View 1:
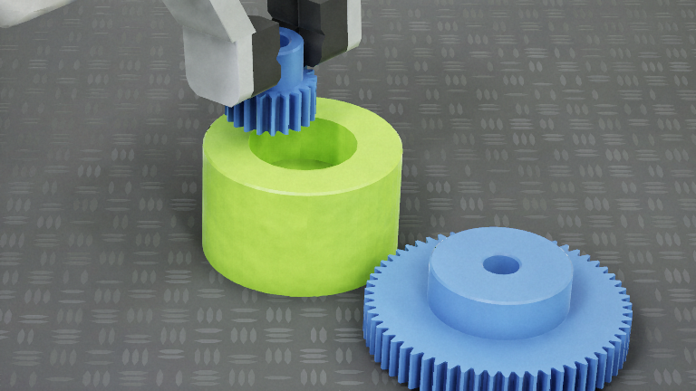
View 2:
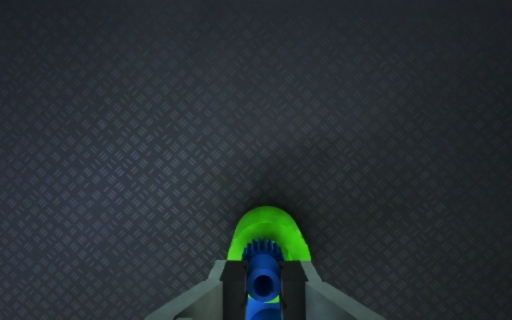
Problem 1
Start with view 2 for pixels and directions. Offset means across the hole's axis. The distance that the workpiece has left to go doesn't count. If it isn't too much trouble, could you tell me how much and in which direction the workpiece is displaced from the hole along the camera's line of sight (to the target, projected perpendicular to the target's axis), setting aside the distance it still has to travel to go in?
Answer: 7.8 mm toward the camera
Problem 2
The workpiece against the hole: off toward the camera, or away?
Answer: toward the camera
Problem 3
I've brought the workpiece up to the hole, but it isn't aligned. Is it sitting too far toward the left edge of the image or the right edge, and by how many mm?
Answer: The left edge, 3.3 mm
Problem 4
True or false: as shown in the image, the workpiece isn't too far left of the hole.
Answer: False
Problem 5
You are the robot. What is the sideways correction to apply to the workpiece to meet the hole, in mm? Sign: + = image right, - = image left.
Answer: +3.3 mm
